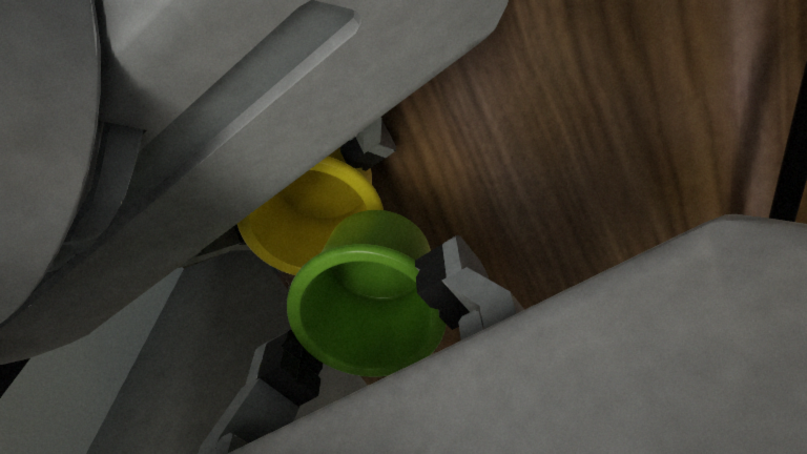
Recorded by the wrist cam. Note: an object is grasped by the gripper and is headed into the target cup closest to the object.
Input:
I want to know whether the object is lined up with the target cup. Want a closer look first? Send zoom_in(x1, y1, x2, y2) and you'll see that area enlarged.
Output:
zoom_in(220, 74, 600, 454)
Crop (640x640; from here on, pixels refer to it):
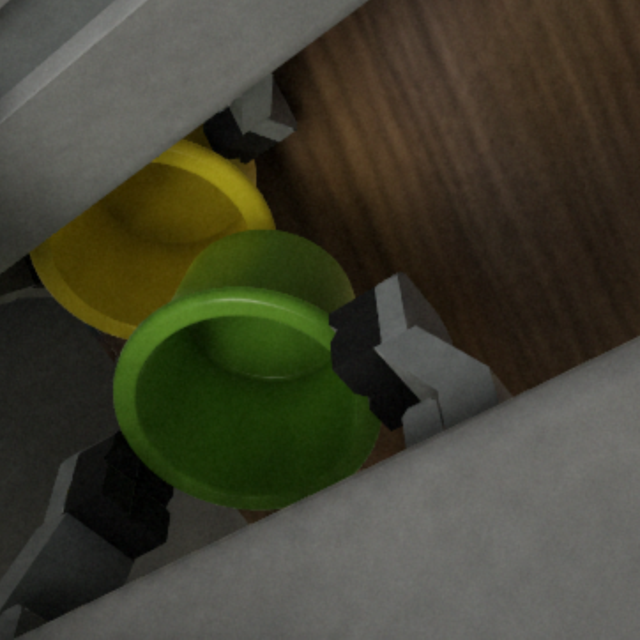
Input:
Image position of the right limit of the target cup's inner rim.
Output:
[252, 266]
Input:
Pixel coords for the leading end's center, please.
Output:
[267, 307]
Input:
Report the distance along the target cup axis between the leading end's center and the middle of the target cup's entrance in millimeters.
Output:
4 mm
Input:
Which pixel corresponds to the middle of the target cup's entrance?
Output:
[152, 252]
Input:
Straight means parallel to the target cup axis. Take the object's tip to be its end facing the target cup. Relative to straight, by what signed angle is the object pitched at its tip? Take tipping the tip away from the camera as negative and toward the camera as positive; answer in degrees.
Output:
-6°
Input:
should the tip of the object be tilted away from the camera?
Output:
no
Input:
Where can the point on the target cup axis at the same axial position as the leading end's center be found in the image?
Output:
[149, 263]
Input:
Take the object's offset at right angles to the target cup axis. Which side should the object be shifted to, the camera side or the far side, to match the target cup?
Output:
The camera side, 7 mm.
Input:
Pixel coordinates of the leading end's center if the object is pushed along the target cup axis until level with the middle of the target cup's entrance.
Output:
[268, 295]
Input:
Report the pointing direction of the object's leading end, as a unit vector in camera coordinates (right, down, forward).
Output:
[0.07, -0.47, 0.88]
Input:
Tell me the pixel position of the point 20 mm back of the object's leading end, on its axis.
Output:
[257, 358]
